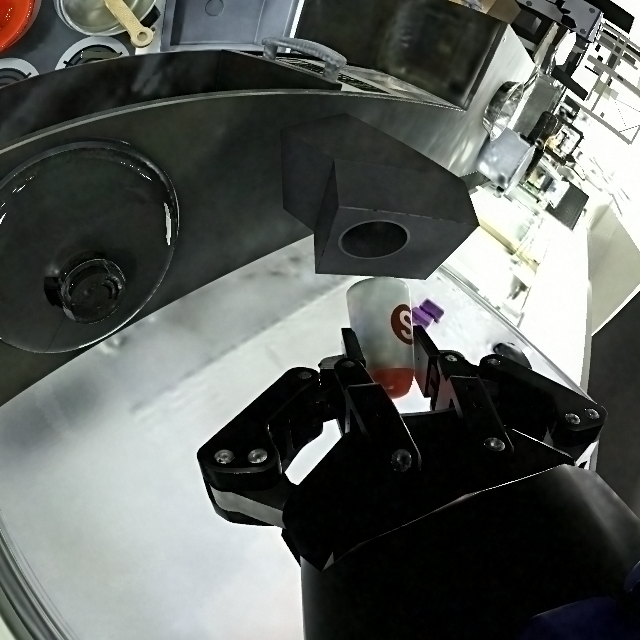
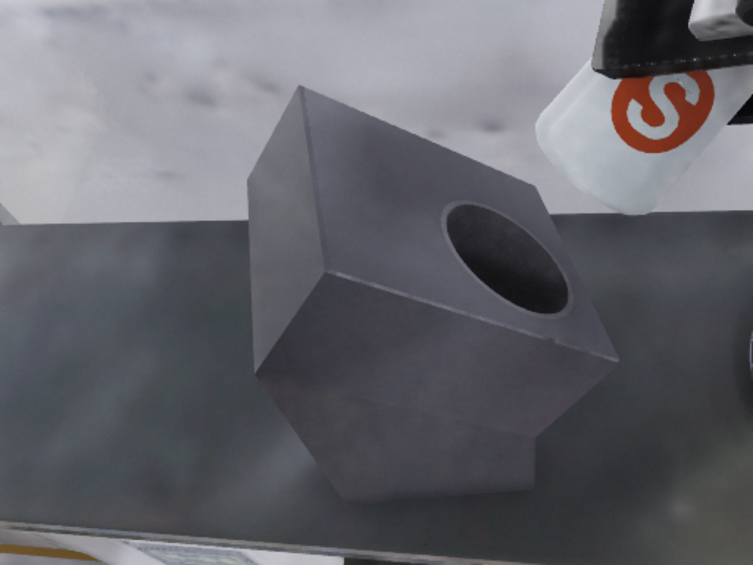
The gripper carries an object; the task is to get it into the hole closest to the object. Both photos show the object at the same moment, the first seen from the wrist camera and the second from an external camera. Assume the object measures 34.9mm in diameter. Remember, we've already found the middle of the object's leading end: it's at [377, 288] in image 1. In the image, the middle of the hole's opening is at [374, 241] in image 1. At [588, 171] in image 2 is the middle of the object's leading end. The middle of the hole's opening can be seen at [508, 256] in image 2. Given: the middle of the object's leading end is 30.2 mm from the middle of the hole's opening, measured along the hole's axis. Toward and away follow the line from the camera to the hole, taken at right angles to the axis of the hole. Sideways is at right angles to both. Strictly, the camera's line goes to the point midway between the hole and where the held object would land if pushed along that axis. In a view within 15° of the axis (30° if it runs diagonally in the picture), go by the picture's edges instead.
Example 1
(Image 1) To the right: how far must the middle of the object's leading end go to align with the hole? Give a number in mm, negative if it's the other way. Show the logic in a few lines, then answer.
Leading end at [377, 288], hole at [374, 241]
Gap along the axis ≈ 30.2 mm
Pushed straight in, it lands at [371, 241]
Its miss has a component of 3.1 px to the left
Scale that way ≈ 1.71 px/mm
Offset = 3.1 / 1.71 = 1.8 mm
Answer: 1.8
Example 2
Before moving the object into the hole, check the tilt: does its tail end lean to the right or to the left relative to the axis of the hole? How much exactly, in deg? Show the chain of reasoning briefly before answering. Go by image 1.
Leading end at [377, 288]
50 mm back along its center line: [386, 380]
If it were straight, that would be at [386, 380]
The difference has a component of 0.1 px to the left
At about 2.0 px/mm, that's 0.1 / 2.0 = 0.0 mm
Its tail end leans asin(0.0 / 50) = 0° that way
Answer: 0°
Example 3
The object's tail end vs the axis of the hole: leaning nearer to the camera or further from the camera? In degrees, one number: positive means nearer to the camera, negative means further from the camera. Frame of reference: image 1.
-1
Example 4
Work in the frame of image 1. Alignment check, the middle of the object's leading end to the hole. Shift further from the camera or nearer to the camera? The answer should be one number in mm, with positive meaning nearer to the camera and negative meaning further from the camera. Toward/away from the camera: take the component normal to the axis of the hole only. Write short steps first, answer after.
Image 1: leading end at [377, 288], hole at [374, 241]
Image 2: leading end at [588, 171], hole at [508, 256]
Let g be the gap along the axis, d the offset away from image 1's camera, and s the offset to the right in image 1
s ≈ -1.8 mm
In image 1 it looks 25.6 mm out along the axis: 0.85 g + 0.53 d = 25.6
In image 2 it looks 0.8 mm across the axis (right is positive): -0.89 d - 0.46 s = 0.8
Solving: g = 30.1 mm, d = 0.0 mm
Answer: 0.0
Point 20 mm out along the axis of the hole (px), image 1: [378, 271]
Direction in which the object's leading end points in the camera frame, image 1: [-0.04, -0.95, 0.32]
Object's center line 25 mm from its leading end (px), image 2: [661, 86]
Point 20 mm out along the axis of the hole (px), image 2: [557, 201]
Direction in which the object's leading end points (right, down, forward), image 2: [-0.50, 0.67, 0.55]
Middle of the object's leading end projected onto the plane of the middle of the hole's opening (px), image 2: [512, 256]
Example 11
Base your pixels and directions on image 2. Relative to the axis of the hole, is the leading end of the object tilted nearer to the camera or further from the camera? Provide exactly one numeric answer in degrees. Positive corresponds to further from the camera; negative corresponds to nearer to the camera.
0
